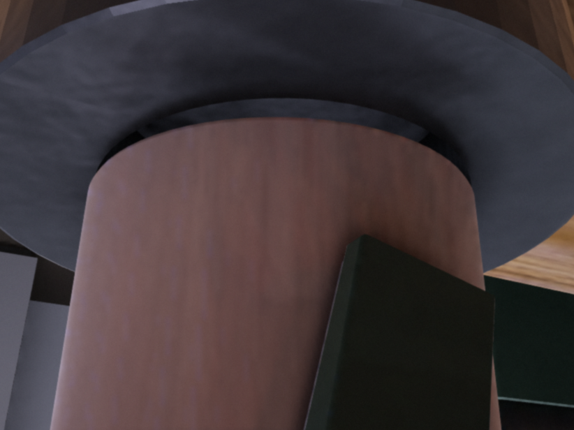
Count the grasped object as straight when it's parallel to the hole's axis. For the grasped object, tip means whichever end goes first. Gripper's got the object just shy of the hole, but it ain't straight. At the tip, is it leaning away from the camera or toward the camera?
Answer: Toward
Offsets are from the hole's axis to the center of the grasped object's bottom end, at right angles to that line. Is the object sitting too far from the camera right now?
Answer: No
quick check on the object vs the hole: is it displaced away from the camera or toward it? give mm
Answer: toward the camera, 6.9 mm
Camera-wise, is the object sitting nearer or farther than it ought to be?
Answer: nearer
